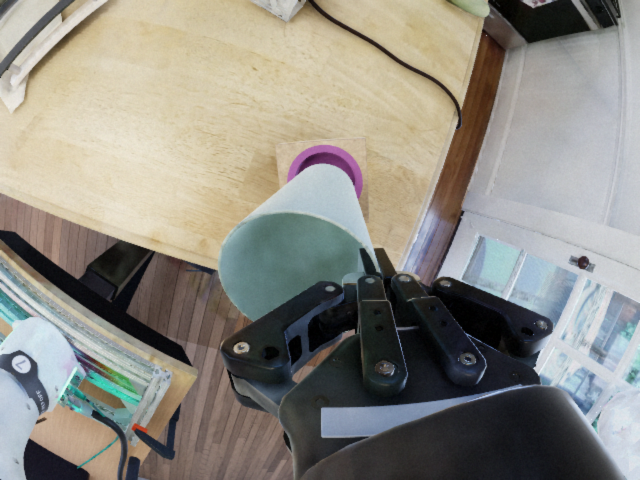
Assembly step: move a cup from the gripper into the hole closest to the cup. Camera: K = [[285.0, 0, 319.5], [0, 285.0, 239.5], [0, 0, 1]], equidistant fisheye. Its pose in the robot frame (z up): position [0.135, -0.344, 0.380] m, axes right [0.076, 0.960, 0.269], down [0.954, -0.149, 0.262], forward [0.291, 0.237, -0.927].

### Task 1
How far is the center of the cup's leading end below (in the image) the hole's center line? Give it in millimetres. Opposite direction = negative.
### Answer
0.8
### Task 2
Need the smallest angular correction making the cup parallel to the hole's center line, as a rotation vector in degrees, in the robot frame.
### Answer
[-1, -9, -4]
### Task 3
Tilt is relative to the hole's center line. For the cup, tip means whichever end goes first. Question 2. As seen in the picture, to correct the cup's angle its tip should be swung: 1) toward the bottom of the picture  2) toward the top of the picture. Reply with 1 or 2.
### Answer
1
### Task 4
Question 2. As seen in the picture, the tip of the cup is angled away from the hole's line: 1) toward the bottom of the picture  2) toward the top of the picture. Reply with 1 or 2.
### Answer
2
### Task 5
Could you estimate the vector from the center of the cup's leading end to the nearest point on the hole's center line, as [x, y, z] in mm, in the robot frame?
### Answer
[-1.1, -3.4, -1.3]
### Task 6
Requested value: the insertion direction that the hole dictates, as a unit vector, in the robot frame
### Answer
[-0.09, 0.39, -0.92]
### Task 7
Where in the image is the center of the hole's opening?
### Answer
(324, 182)
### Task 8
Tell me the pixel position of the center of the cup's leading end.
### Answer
(323, 192)
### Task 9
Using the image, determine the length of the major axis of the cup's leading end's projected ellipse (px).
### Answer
61 px
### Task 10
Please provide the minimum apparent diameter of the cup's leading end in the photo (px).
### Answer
55 px
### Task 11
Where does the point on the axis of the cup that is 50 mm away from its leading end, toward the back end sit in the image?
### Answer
(316, 217)
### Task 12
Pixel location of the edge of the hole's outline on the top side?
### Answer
(324, 152)
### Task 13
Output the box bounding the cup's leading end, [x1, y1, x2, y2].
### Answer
[293, 163, 354, 219]
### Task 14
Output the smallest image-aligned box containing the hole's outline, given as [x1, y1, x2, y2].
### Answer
[294, 152, 355, 211]
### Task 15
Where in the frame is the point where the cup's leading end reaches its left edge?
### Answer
(293, 191)
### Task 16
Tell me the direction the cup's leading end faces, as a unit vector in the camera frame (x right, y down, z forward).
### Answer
[0.13, -0.53, 0.84]
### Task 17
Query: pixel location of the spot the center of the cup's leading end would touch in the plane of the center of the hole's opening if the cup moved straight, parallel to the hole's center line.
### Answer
(328, 183)
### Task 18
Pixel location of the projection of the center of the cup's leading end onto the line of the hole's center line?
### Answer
(319, 191)
